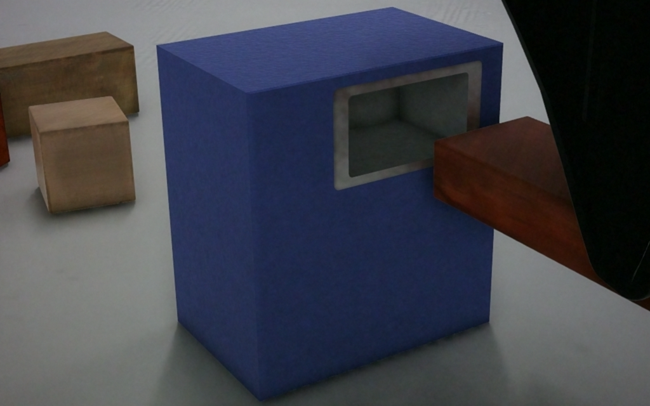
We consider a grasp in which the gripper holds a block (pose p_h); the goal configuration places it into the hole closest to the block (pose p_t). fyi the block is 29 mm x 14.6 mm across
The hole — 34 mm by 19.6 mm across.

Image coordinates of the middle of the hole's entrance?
[409, 124]

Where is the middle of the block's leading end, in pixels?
[480, 155]

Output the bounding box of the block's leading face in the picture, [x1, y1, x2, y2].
[431, 114, 527, 197]

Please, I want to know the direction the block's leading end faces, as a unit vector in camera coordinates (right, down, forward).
[-0.53, -0.33, 0.78]

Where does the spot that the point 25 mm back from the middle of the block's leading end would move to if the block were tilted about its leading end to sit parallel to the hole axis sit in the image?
[552, 188]

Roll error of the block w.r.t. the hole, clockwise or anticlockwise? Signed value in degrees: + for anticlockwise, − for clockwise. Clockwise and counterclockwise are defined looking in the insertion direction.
1

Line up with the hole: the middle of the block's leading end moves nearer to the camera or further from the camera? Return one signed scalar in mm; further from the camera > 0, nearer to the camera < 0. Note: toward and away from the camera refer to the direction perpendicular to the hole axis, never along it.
-19.4

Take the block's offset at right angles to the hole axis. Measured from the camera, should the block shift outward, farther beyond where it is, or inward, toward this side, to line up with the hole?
Inward
